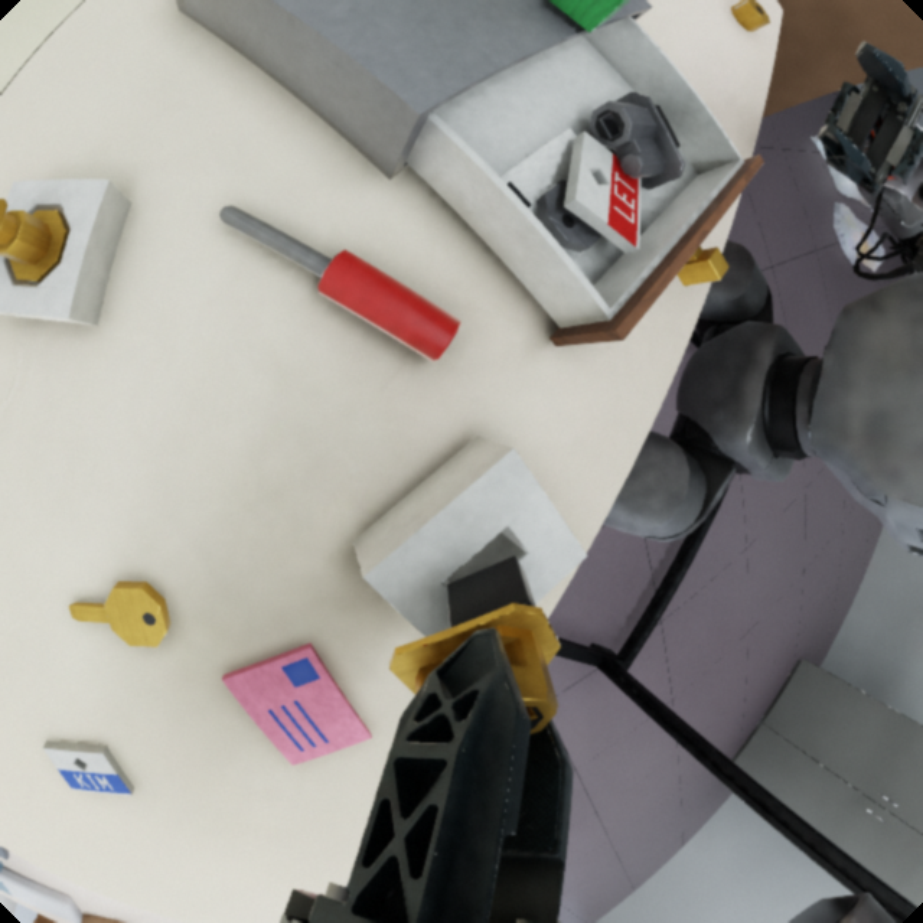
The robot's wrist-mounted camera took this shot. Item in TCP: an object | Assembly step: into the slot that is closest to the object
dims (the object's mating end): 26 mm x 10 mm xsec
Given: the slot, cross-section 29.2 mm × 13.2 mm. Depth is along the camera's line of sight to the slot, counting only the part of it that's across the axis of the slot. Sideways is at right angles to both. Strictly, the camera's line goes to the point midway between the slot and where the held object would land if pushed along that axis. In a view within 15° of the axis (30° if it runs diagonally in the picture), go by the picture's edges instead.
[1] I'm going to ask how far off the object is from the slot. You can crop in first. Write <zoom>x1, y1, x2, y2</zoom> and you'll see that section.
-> <zoom>380, 480, 570, 670</zoom>
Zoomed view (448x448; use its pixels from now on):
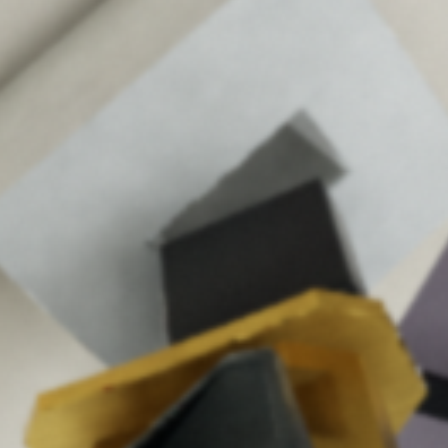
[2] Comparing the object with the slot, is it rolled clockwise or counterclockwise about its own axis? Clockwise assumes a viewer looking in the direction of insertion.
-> Clockwise
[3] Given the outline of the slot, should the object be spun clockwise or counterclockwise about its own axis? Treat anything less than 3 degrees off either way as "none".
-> Counterclockwise
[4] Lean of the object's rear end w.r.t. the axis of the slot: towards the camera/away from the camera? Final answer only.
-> Away
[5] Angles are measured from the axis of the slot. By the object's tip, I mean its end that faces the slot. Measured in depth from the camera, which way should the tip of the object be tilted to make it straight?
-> Away from the camera
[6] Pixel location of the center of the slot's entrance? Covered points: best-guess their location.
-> [252, 206]
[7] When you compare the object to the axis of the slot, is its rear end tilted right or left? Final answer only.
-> Left
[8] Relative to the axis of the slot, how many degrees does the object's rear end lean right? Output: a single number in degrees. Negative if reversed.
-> -19
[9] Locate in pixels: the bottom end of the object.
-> [250, 231]
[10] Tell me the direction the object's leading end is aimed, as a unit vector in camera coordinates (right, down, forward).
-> [-0.08, -0.42, 0.90]
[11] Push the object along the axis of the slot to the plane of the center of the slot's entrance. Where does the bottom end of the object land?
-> [237, 217]
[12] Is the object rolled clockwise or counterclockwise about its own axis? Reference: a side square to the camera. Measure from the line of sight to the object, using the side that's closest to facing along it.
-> Counterclockwise
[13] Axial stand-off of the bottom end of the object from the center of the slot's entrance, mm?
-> 5.1 mm
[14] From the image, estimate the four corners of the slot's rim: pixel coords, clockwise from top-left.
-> [148, 243], [302, 108], [350, 170], [203, 299]
